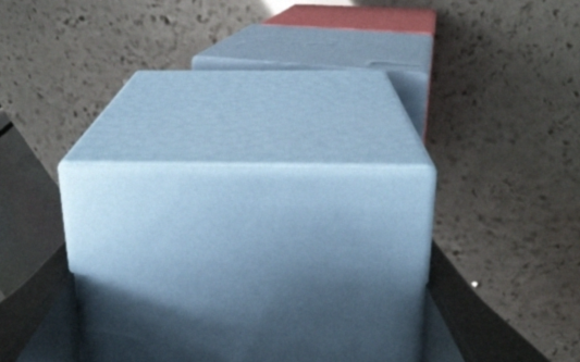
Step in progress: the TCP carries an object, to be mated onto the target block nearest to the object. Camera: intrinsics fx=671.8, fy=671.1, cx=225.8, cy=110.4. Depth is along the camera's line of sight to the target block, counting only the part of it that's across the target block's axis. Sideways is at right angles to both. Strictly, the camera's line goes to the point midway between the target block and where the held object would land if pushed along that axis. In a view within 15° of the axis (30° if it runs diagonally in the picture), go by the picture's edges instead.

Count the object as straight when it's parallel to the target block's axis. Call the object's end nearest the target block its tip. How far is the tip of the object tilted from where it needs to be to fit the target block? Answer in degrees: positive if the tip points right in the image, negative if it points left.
-12°
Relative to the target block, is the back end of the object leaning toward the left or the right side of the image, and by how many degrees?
Toward the right side, 12 degrees
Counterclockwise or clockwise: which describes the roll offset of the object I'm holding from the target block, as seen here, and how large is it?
Counterclockwise, 2°.
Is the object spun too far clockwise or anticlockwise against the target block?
anticlockwise
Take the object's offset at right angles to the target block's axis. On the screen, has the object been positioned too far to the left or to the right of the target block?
It has been positioned too far to the left.
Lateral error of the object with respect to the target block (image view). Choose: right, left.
Left
